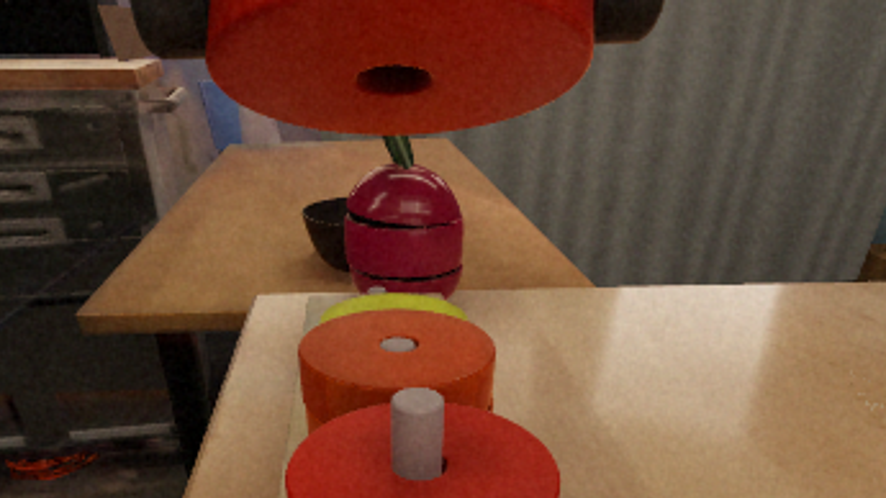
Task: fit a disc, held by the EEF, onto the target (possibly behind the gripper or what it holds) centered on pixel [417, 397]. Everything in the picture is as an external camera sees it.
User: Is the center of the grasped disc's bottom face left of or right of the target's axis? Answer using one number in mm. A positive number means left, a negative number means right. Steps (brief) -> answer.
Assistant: Bottom at [400, 82], target at [417, 397]
Gap along the axis ≈ 34.4 mm
Pushed straight on, it lands at [401, 391]
Its miss has a component of 15.8 px left
Scale that way ≈ 7.84 px/mm
Offset = 15.8 / 7.84 = 2.0 mm
Answer: 2.0
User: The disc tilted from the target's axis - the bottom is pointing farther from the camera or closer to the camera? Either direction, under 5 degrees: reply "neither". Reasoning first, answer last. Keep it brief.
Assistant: If it were straight, the disc would be seen about 87° from end-on
It's seen about 109° from end-on
Its rear end leans 109 - 87 = 22° farther from the camera, so its bottom points closer to the camera
Answer: Closer
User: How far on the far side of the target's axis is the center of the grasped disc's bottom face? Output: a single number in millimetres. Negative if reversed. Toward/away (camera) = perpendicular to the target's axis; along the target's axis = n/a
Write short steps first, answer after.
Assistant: Bottom at [400, 82], target at [417, 397]
Gap along the axis ≈ 34.4 mm
Pushed straight on, it lands at [401, 391]
Its miss has a component of 6.7 px farther from the camera
Scale that way ≈ 3.66 px/mm
Offset = 6.7 / 3.66 = 1.8 mm
Answer: 1.8
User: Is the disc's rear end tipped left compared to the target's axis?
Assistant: Yes
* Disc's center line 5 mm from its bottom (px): [398, 26]
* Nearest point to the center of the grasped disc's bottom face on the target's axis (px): [421, 83]
